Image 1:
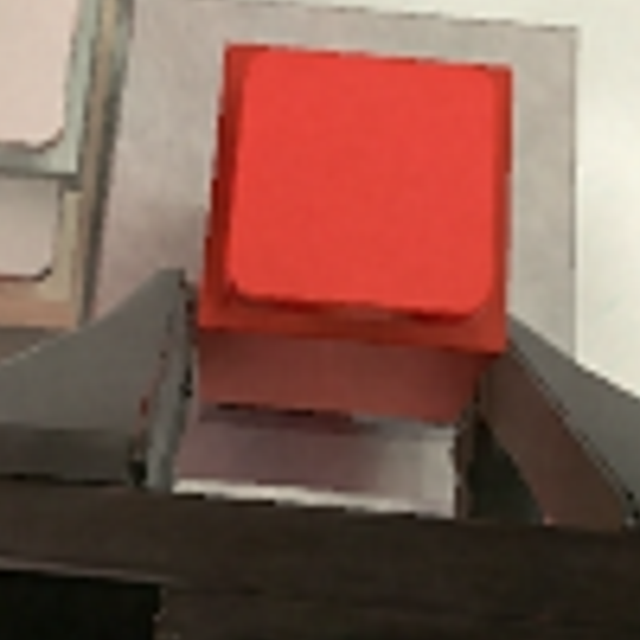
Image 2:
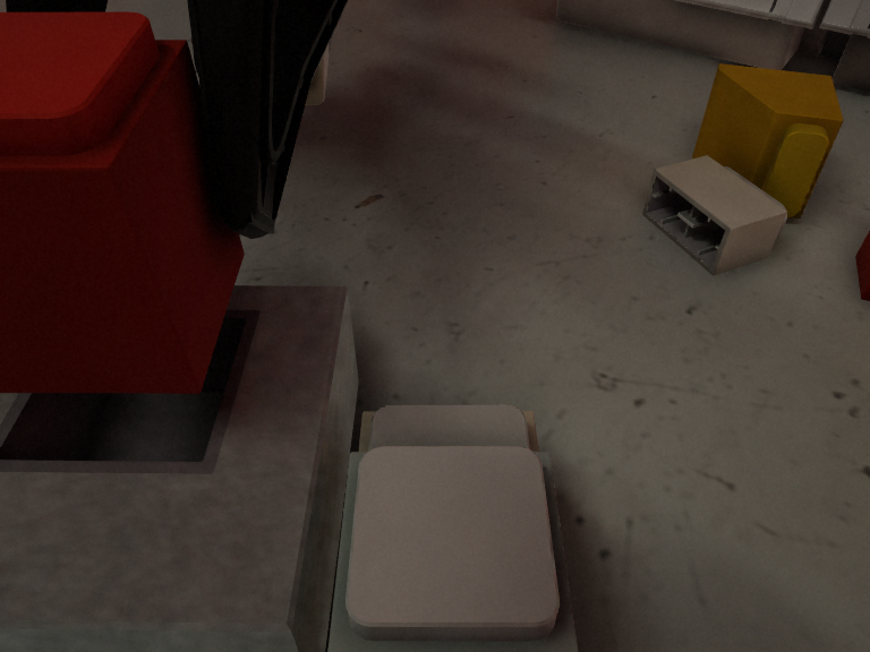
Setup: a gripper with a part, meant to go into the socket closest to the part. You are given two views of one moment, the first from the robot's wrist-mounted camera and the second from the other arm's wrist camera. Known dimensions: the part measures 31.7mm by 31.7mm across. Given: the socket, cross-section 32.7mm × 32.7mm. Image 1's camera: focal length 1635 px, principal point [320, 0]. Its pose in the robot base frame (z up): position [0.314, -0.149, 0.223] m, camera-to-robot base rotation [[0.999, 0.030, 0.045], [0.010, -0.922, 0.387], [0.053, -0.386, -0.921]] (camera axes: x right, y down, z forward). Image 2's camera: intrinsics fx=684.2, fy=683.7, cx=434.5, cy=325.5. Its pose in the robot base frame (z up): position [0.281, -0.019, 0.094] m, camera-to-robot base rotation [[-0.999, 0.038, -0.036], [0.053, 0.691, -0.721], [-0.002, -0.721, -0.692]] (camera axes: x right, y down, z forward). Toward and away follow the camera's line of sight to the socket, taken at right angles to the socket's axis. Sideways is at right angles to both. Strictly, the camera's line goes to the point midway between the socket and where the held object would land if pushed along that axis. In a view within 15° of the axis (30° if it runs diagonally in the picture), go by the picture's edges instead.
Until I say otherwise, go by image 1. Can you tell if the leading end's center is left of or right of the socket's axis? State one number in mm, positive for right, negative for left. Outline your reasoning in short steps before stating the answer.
Leading end at [336, 285], socket at [350, 294]
Gap along the axis ≈ 13.4 mm
Pushed straight in, it lands at [330, 308]
Its miss has a component of 20.4 px left
Scale that way ≈ 7.43 px/mm
Offset = 20.4 / 7.43 = 2.7 mm
So: -2.7

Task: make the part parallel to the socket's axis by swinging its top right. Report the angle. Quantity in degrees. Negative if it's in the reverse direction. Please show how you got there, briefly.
Leading end at [336, 285]
30 mm back along its center line: [355, 214]
If it were straight, that would be at [353, 224]
The difference has a component of 1.9 px right
At about 9.09 px/mm, that's 1.9 / 9.09 = 0.2 mm
Its top leans asin(0.2 / 30) = 0° that way
So: 0

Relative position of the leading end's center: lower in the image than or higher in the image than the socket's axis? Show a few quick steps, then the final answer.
Leading end at [336, 285], socket at [350, 294]
Gap along the axis ≈ 13.4 mm
Pushed straight in, it lands at [330, 308]
Its miss has a component of 14.3 px down in the image
Scale that way ≈ 7.4 px/mm
Offset = 14.3 / 7.4 = 1.9 mm
So: Lower

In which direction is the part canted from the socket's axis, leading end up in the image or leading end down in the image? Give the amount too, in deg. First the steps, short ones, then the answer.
Leading end at [336, 285]
30 mm back along its center line: [355, 214]
If it were straight, that would be at [353, 224]
The difference has a component of 9.6 px up in the image
At about 8.88 px/mm, that's 9.6 / 8.88 = 1.1 mm
Its top leans asin(1.1 / 30) = 2° that way, so its leading end points down in the image
So: Down, 2 deg

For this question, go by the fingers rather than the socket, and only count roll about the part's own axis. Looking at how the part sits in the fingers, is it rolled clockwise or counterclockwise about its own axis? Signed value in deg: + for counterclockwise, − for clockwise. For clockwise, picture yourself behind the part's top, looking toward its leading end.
0
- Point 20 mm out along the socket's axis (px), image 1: [361, 258]
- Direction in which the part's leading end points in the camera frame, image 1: [-0.06, 0.42, 0.91]
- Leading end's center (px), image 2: [127, 316]
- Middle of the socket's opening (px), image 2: [132, 381]
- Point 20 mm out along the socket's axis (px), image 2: [92, 294]
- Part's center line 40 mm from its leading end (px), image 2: [16, 80]
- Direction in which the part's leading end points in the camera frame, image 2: [0.01, 0.70, 0.72]
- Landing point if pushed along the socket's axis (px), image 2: [151, 372]

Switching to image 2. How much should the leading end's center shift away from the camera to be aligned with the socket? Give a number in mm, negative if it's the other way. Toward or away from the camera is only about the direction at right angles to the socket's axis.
-0.4
